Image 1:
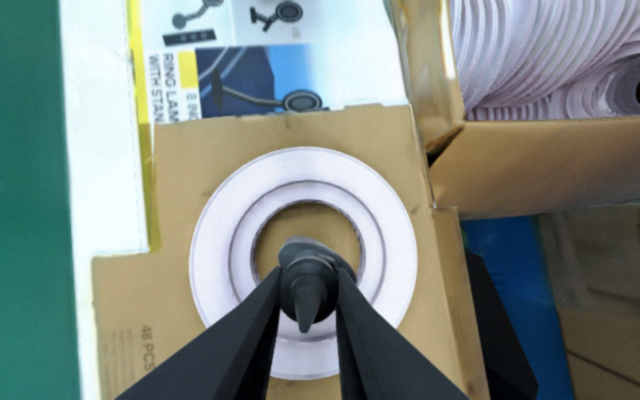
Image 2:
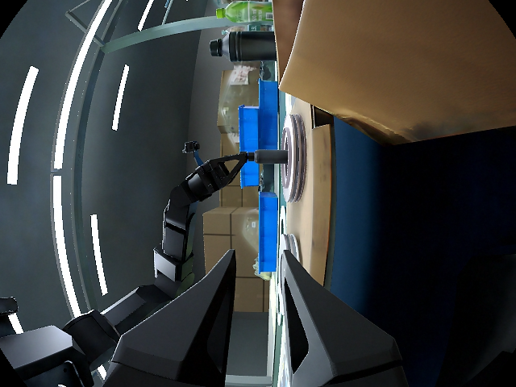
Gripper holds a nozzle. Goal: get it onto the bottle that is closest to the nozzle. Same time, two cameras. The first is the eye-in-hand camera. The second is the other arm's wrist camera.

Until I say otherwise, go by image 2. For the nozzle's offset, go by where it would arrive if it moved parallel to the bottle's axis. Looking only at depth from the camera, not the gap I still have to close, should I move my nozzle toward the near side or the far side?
Toward the near side.
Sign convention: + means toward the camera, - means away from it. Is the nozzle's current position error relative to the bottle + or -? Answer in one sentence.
The error is -.
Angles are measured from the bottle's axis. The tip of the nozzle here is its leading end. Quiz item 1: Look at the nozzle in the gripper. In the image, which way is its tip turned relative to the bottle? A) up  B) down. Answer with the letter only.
B
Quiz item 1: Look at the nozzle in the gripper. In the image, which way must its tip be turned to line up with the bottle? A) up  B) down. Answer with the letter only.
A
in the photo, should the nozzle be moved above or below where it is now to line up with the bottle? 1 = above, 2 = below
1
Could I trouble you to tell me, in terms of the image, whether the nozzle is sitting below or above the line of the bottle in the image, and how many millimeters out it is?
Below, 1.5 mm
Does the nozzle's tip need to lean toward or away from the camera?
It needs to lean away from the camera.
